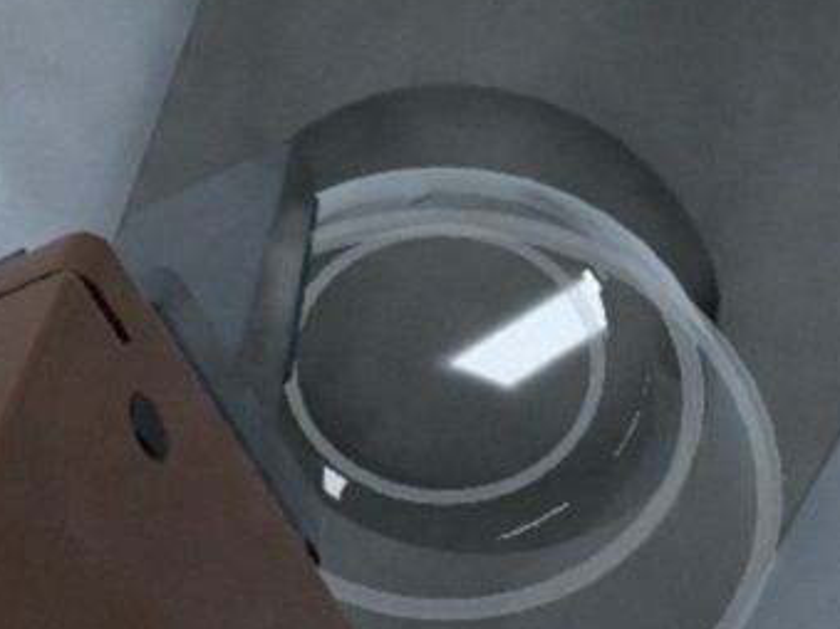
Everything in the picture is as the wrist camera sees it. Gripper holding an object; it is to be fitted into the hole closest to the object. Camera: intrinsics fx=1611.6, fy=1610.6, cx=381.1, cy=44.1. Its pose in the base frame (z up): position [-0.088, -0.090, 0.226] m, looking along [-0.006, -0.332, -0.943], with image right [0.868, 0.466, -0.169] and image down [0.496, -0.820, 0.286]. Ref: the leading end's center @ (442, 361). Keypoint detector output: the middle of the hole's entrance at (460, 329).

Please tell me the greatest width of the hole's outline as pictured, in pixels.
519
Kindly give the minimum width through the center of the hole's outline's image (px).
462
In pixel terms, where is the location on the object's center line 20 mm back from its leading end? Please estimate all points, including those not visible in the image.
(442, 442)
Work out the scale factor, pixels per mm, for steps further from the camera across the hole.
6.0
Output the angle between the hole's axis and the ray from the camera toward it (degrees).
28
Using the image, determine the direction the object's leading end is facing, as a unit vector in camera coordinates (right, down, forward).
[0.04, -0.35, 0.94]
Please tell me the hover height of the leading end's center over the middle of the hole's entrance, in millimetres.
9.5
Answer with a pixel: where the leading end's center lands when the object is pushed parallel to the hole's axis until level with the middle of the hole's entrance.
(451, 331)
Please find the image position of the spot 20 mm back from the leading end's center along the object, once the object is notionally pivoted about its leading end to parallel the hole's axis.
(422, 433)
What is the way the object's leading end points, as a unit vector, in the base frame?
[-0.15, -0.01, -0.99]
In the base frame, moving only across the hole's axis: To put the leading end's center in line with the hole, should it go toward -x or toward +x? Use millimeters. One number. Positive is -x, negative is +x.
-0.9
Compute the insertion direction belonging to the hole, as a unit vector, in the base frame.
[0.00, 0.00, -1.00]
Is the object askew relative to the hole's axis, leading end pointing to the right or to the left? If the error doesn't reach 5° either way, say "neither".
left
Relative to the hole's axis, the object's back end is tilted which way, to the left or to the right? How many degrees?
8° right
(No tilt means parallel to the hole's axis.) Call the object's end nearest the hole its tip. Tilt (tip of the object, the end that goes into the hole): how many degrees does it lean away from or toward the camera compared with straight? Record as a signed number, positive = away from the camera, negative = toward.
-2°
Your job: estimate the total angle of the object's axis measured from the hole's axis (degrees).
8
